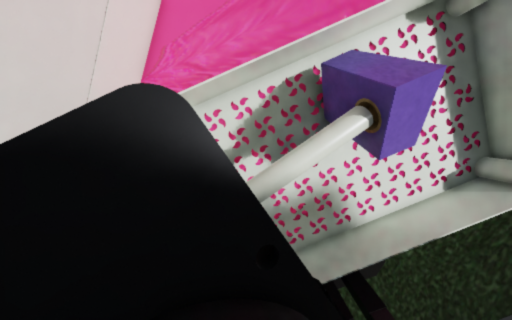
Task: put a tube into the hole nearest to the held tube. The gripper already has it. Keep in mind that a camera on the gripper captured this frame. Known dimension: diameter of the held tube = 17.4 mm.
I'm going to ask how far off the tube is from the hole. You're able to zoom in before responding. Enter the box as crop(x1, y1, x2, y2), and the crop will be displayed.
crop(260, 50, 410, 200)
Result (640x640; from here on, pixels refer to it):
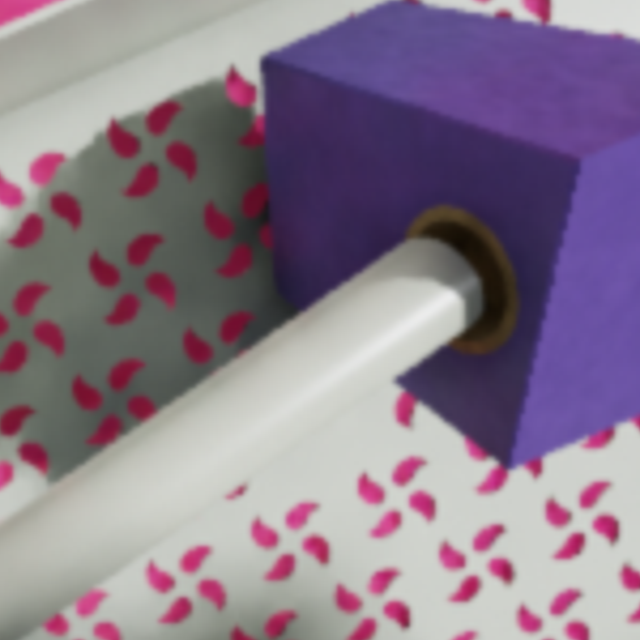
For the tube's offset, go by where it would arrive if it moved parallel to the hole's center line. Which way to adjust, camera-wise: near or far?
Far.
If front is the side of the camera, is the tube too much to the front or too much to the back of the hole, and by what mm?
Too much to the front, 2.9 mm.
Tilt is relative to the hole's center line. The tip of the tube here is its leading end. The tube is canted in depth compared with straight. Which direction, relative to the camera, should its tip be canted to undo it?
Toward the camera
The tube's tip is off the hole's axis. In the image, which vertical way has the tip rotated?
Up
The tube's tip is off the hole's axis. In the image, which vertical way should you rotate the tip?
Down
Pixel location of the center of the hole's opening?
(455, 282)
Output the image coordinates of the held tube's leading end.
(435, 284)
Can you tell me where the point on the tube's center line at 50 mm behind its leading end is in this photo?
(192, 453)
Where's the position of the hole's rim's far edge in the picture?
(418, 297)
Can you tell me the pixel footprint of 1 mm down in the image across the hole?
5.9
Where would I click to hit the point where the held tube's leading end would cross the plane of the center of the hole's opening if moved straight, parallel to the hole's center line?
(463, 272)
